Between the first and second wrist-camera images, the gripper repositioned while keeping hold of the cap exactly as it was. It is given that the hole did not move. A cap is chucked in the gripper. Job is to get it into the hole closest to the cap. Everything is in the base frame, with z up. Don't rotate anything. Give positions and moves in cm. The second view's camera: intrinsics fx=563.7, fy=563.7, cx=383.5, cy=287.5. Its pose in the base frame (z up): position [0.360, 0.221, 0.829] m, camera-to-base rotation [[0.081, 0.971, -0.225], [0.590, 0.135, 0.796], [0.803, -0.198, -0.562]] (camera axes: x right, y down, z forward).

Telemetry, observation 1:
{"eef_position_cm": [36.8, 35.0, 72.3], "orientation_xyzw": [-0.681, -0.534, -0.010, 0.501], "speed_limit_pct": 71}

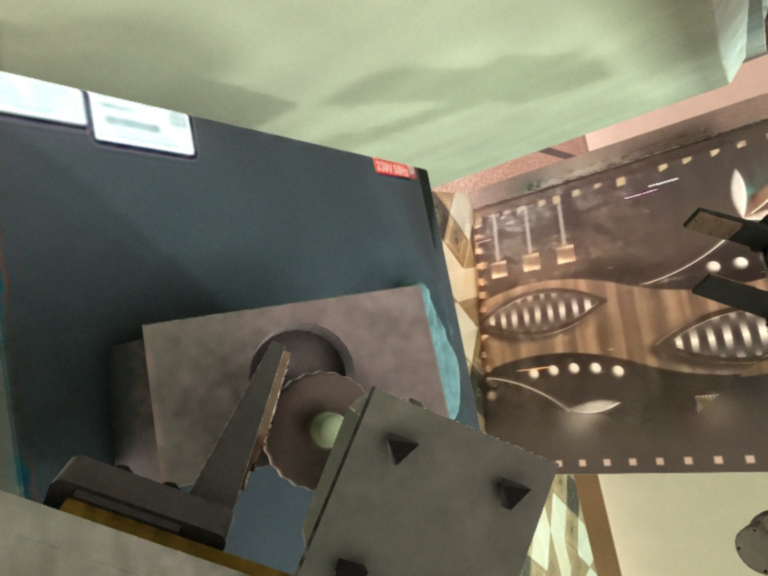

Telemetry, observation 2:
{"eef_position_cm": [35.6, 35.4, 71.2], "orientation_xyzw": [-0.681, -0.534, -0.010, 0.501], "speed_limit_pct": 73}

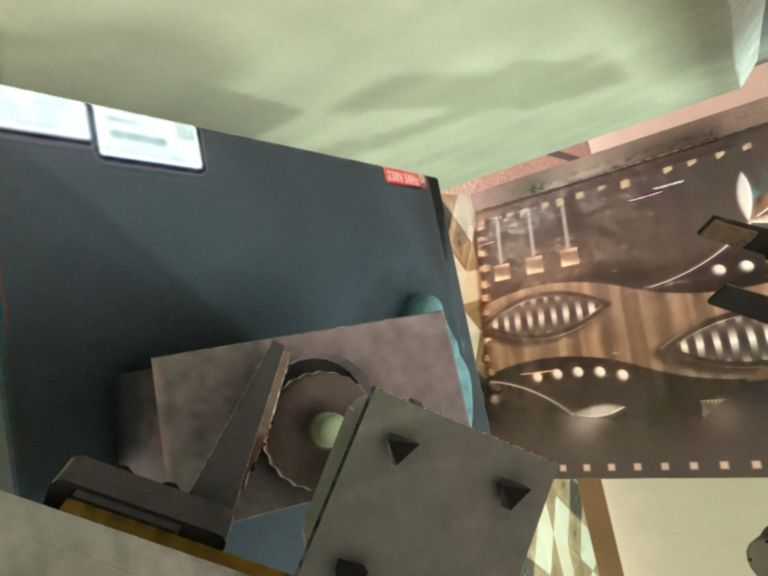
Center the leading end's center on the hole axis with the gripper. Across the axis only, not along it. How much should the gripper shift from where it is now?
[-0.6, 0.2, 0.1]

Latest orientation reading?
[-0.681, -0.534, -0.010, 0.501]
